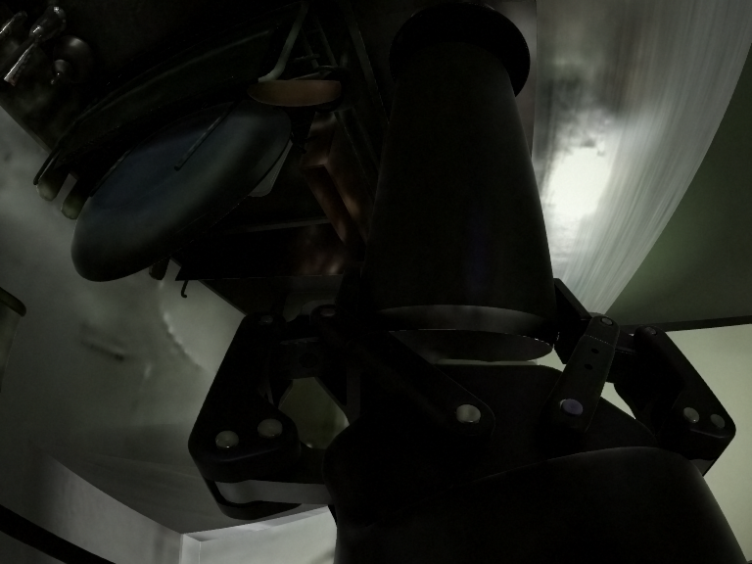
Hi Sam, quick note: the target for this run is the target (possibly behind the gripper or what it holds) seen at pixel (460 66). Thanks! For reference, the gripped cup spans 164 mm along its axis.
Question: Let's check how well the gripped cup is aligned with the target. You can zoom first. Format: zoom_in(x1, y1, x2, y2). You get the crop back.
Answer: zoom_in(240, 0, 700, 460)
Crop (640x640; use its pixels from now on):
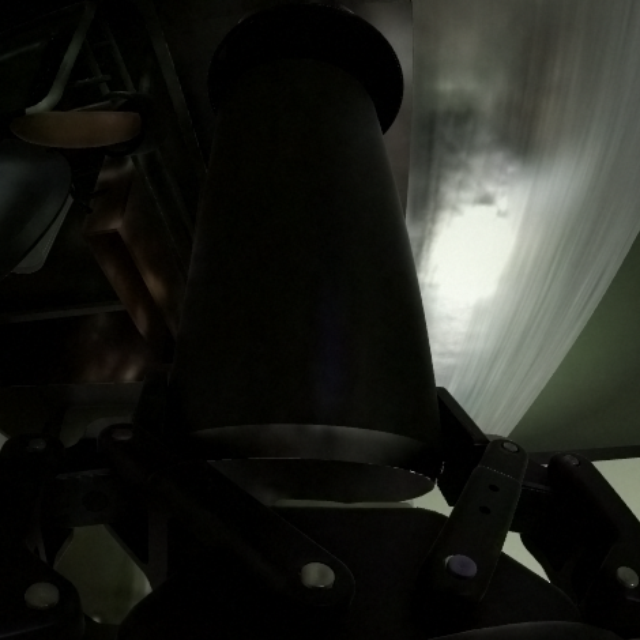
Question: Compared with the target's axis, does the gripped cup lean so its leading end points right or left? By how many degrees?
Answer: 1° right
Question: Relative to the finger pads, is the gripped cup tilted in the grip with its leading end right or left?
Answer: right
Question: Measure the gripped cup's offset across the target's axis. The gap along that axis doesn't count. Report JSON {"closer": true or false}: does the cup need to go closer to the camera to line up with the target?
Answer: {"closer": true}
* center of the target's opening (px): (306, 92)
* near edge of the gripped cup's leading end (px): (287, 57)
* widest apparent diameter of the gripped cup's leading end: 158 px
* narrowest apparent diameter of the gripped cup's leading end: 119 px
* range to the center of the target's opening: 23.5 cm
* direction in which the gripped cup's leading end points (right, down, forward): [0.09, -0.93, 0.35]
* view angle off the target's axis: 30°
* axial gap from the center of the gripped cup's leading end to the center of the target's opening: 4.0 mm
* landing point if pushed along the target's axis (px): (296, 117)
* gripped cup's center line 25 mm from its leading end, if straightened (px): (300, 154)
